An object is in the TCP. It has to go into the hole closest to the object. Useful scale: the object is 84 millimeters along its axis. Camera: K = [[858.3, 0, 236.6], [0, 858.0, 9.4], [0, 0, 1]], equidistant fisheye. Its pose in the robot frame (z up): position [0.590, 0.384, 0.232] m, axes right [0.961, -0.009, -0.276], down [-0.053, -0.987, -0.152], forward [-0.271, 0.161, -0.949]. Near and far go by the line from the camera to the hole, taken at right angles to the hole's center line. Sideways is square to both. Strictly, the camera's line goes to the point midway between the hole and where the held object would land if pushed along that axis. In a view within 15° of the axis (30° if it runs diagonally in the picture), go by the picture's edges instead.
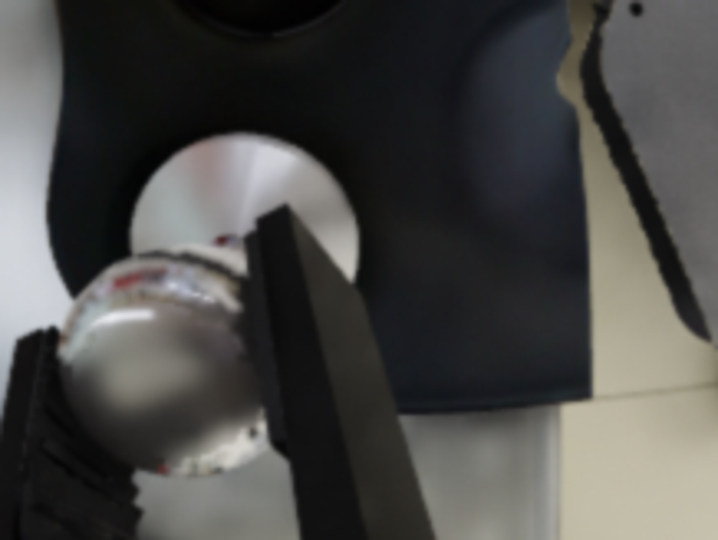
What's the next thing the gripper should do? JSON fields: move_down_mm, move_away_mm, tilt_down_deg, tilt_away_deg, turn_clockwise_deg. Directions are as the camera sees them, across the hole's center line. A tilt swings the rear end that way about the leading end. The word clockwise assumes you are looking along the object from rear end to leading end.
{"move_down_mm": 0.3, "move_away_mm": 10.4, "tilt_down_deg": -13, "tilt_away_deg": 1, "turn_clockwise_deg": 0}
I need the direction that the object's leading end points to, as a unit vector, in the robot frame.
[-0.10, 0.20, -0.98]
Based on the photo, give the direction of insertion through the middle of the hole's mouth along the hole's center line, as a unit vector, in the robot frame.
[0.00, 0.00, -1.00]
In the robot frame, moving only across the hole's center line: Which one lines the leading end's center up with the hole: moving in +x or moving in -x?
-x
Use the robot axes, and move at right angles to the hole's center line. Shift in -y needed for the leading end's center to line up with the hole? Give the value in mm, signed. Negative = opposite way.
+4.3
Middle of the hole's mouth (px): [219, 254]
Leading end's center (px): [245, 243]
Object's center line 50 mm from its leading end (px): [204, 317]
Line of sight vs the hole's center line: 19°
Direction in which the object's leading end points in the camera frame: [0.17, -0.04, 0.98]
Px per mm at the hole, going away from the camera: 3.5
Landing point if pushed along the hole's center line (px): [253, 239]
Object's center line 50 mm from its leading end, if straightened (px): [178, 269]
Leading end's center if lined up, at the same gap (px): [209, 258]
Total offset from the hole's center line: 10.4 mm
